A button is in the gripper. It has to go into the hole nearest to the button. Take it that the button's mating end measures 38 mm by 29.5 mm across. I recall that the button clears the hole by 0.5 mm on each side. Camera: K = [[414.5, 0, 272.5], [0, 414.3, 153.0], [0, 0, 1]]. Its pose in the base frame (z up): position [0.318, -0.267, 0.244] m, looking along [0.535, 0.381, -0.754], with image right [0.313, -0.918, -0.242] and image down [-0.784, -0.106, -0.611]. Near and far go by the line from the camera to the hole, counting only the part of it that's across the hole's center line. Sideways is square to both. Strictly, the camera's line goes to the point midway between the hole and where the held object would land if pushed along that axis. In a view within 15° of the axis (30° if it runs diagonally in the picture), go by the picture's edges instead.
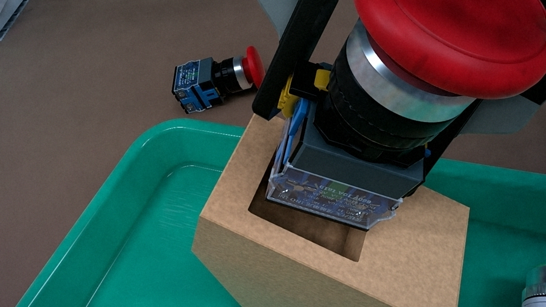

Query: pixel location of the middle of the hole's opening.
[316, 198]

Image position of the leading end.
[322, 178]

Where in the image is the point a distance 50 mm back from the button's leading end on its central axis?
[394, 85]

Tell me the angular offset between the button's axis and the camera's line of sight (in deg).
33°

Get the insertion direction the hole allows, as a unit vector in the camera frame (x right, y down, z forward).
[-0.23, 0.48, 0.84]

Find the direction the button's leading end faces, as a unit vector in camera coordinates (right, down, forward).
[-0.23, 0.48, 0.84]

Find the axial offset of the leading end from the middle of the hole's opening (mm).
4.2 mm

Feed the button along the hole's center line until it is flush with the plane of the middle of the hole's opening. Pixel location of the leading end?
[318, 183]

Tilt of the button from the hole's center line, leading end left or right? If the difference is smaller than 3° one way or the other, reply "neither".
neither

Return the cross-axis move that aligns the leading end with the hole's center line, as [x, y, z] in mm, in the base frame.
[-5.4, -0.9, -0.5]

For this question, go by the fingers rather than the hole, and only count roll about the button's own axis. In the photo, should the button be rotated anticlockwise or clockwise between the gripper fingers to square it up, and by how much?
It should be rotated 16° clockwise between the fingers.

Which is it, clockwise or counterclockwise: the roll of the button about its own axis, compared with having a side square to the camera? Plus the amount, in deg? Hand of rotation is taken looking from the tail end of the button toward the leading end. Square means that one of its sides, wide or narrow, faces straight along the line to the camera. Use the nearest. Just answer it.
Counterclockwise, 24°

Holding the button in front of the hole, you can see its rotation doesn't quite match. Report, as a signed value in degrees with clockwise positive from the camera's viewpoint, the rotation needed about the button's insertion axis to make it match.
+9 degrees

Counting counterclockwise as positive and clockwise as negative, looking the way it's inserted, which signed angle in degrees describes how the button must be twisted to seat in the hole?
-9°

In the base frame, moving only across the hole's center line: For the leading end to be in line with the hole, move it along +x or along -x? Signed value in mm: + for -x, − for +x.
+5.4

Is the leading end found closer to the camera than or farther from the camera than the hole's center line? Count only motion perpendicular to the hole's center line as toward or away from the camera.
Farther

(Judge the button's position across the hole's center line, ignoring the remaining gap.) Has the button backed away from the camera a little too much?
Yes

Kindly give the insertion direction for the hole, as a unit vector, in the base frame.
[0.00, 0.49, -0.87]
